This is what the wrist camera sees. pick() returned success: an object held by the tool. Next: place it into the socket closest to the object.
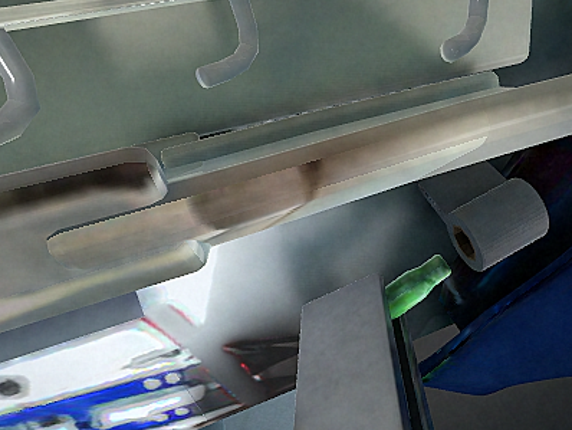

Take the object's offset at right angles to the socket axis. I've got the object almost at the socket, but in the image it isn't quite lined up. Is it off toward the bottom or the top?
bottom

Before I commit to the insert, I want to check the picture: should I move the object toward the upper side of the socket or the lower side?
Move it toward the upper side in the picture.

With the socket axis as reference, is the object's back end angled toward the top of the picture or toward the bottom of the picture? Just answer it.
Down

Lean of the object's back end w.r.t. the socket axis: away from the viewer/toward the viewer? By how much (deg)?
Away, 10°

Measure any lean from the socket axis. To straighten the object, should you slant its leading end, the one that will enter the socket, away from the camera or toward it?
away

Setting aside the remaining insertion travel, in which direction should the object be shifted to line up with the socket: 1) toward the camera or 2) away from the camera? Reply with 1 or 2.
1

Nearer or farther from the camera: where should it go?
nearer

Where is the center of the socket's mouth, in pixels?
(463, 242)

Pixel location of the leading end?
(445, 263)

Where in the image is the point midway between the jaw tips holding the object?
(355, 310)

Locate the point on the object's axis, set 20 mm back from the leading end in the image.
(398, 297)

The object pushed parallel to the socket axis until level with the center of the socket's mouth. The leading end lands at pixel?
(460, 254)
